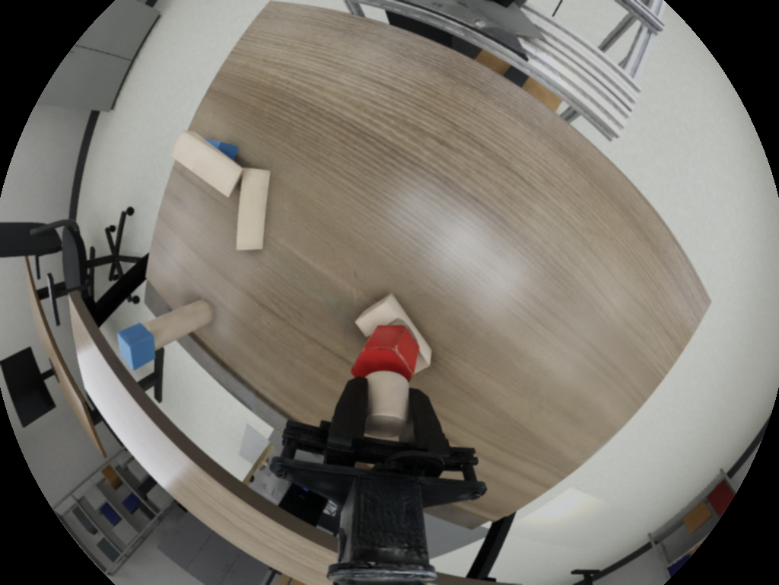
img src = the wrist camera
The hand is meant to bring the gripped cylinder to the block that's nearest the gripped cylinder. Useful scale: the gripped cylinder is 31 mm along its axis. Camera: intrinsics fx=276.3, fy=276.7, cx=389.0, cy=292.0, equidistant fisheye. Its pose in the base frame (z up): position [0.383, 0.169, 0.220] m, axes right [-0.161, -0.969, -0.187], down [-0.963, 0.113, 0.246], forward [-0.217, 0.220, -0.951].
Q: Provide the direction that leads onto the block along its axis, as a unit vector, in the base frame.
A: [0.00, 0.00, -1.00]
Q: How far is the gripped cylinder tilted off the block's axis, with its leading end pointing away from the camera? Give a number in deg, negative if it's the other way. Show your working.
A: Leading end at [385, 384]
30 mm back along its center line: [382, 426]
If it were straight, that would be at [374, 414]
The difference has a component of 11.0 px away from the camera
At about 1.3 px/mm, that's 11.0 / 1.3 = 8.5 mm
Its tail end leans asin(8.5 / 30) = 16° that way, so its leading end points toward the camera
Answer: -16
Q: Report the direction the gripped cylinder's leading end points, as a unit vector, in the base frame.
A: [0.36, 0.07, -0.93]
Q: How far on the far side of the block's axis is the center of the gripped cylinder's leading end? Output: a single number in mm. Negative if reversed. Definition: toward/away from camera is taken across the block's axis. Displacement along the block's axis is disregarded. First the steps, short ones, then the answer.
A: Leading end at [385, 384], block at [381, 373]
Gap along the axis ≈ 6.9 mm
Pushed straight on, it lands at [387, 378]
Its miss has a component of 2.4 px away from the camera
Scale that way ≈ 1.27 px/mm
Offset = 2.4 / 1.27 = 1.9 mm
Answer: +1.9
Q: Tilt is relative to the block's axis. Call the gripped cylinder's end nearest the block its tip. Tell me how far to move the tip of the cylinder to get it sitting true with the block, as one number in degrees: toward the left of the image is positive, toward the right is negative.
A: -14°
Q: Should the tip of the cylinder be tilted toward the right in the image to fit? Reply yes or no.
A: yes
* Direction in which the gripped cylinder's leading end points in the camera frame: [0.04, -0.57, 0.82]
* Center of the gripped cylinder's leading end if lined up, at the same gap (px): [378, 379]
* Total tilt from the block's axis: 21 deg
